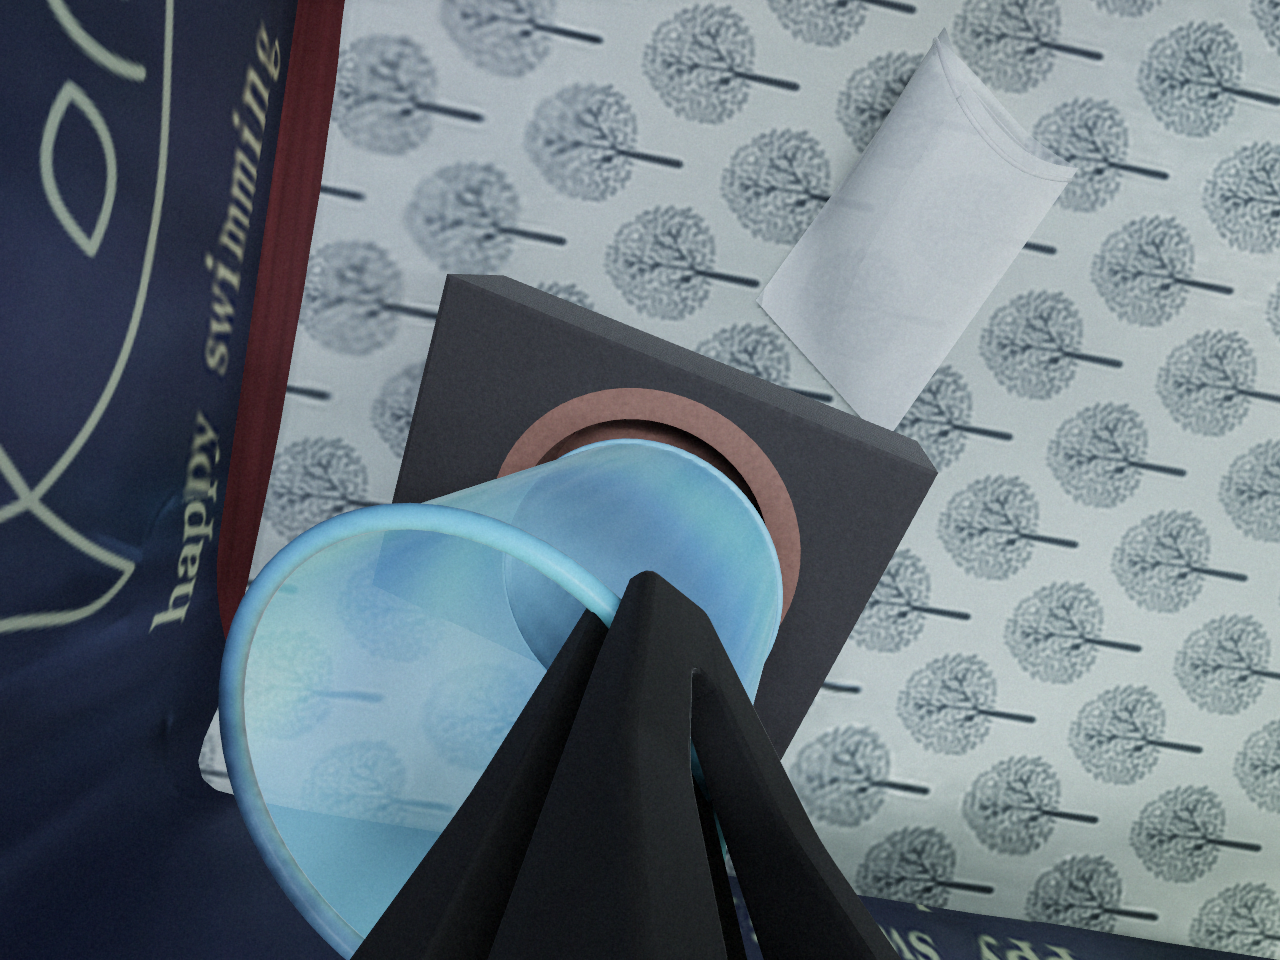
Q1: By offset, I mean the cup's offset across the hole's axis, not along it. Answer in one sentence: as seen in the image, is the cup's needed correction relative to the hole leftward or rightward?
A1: Its needed correction is leftward.
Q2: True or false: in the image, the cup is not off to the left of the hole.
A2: True
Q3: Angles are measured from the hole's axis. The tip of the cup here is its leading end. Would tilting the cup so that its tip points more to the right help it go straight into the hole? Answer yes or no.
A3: no
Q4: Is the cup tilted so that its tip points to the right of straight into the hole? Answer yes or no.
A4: yes
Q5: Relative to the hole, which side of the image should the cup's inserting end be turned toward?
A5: Left
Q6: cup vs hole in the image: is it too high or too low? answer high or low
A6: high
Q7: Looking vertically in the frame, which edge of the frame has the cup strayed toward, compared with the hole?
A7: The top edge
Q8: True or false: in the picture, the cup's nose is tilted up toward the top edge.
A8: False
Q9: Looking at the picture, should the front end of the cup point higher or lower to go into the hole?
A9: higher
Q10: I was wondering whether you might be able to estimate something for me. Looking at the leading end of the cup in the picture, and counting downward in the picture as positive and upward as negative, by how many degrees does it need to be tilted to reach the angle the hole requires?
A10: -5°
